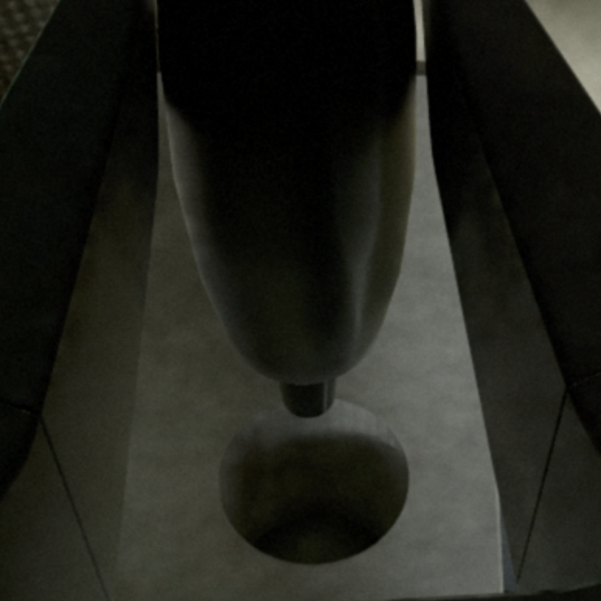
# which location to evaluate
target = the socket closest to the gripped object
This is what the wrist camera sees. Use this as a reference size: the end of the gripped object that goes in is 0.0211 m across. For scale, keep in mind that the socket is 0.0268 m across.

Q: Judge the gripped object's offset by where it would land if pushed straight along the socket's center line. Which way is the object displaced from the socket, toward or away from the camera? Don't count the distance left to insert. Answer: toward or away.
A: away
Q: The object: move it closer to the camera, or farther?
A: Closer
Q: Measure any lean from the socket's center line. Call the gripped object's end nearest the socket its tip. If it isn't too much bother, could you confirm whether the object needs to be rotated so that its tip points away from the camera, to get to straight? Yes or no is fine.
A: No
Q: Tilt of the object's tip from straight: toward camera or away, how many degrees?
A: Away, 10.9°
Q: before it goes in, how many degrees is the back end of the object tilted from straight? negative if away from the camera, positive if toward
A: +10.9°
